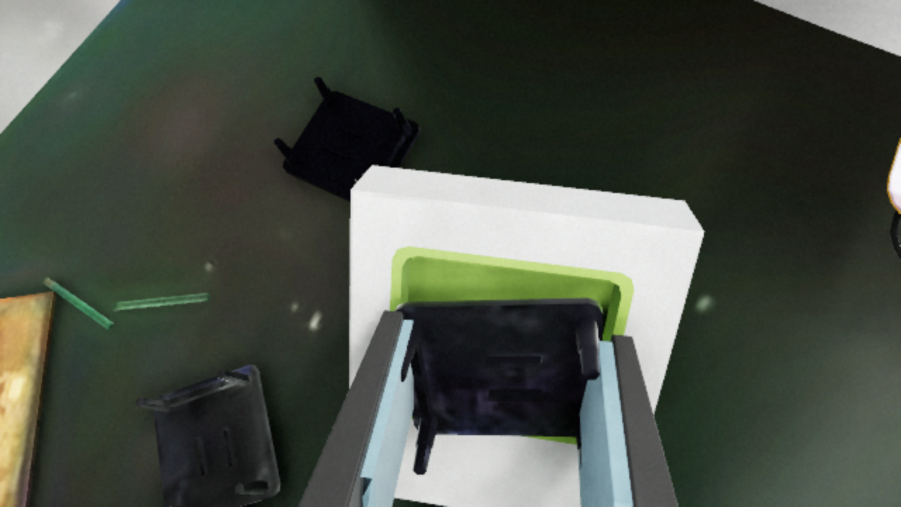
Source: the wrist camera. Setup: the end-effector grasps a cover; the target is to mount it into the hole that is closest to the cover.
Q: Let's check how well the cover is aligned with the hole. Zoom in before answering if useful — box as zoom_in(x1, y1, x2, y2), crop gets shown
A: zoom_in(320, 67, 760, 507)
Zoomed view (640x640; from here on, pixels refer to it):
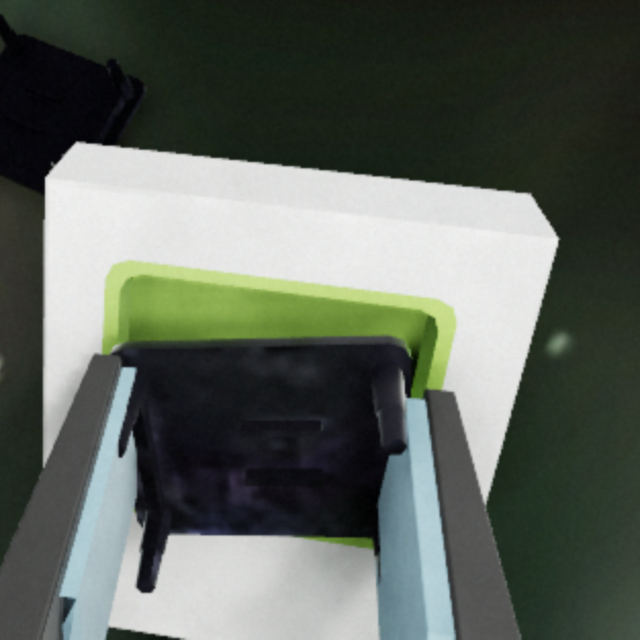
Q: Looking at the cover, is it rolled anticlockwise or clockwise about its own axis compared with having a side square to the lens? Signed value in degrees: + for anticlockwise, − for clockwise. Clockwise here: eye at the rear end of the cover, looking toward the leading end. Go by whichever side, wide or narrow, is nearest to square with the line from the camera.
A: 7
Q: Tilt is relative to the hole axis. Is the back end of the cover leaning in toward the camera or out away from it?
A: away
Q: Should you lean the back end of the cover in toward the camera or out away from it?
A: toward
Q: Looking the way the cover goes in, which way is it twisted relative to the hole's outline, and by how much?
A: Counterclockwise, 10°
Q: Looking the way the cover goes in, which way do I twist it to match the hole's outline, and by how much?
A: Clockwise, 10°
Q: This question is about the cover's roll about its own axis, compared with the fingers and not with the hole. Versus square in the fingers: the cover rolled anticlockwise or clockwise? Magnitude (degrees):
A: anticlockwise, 9°
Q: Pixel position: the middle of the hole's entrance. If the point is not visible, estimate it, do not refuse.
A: (262, 413)
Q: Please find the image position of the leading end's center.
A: (264, 437)
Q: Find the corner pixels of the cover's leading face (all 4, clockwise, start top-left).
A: (106, 339), (410, 331), (406, 525), (143, 523)
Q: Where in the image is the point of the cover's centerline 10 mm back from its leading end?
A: (261, 484)
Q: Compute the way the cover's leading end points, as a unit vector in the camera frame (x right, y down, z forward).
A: [0.11, -0.54, 0.84]
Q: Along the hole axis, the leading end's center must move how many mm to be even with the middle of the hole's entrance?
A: 5.2 mm
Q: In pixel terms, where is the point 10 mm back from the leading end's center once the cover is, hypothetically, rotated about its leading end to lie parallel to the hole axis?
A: (260, 477)
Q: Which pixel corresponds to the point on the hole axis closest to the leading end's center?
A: (260, 432)
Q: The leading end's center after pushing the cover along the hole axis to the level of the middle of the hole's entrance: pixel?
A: (265, 418)
